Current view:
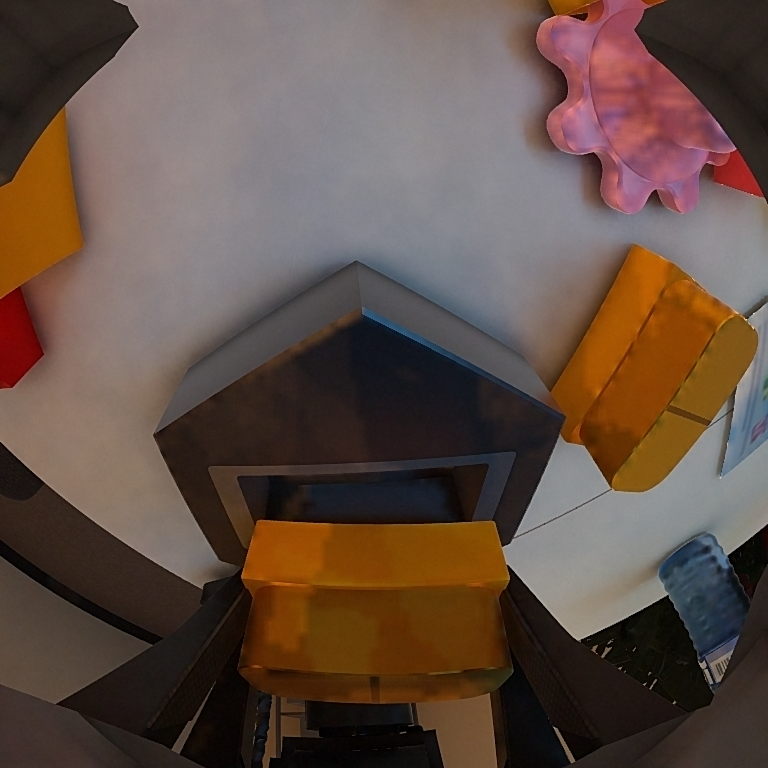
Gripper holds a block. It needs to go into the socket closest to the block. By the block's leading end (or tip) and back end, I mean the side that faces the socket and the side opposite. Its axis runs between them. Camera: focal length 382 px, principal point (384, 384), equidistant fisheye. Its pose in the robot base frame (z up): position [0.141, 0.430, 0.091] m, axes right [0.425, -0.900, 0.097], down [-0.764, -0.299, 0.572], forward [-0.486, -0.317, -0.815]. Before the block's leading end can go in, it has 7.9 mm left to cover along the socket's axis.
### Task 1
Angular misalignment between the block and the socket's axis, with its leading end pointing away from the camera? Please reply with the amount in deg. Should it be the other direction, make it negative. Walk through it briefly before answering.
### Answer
If it were straight, the block would be seen about 61° from end-on
It's seen about 56° from end-on
Its back end leans 61 - 56 = 5° toward the camera, so its leading end points away from the camera
Answer: 5
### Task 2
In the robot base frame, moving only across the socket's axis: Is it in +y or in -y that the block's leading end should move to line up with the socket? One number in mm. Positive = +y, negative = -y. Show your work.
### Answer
Move right ≈ -1.8 mm, along [0.45, -0.89, 0.00]
Move away from the camera ≈ -12.1 mm, along [-0.89, -0.45, 0.00]
y: -1.8 × -0.89 + -12.1 × -0.45 = 7.0 mm
Answer: 7.0
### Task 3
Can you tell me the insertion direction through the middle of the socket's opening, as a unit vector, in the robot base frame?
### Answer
[0.00, 0.00, -1.00]
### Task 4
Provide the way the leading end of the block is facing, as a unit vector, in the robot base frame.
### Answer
[-0.04, -0.12, -0.99]
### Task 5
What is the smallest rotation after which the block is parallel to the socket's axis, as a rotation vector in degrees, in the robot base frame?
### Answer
[7, -3, 0]
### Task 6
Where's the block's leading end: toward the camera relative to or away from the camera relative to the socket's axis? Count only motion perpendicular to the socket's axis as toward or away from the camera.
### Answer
Away
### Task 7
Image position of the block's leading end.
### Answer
(375, 557)
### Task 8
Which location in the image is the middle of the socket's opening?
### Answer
(365, 511)
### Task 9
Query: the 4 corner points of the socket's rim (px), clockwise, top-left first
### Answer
(235, 475), (489, 462), (467, 531), (262, 543)
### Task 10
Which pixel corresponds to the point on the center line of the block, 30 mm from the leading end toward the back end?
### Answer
(375, 655)
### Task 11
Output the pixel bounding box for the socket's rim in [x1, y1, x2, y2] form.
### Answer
[235, 462, 489, 543]
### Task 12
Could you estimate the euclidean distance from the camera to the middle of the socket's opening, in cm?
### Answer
10.5 cm
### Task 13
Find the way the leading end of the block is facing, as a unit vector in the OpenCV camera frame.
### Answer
[-0.01, -0.50, 0.87]
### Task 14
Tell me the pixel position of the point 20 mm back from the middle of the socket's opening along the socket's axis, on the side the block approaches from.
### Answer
(370, 576)
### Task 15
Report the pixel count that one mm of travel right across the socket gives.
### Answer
3.7
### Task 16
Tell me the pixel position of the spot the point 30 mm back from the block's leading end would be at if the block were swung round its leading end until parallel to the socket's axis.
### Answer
(386, 658)
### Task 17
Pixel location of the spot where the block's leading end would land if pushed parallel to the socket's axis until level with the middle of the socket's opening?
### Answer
(373, 534)
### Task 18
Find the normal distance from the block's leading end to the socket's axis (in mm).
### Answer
12.3 mm
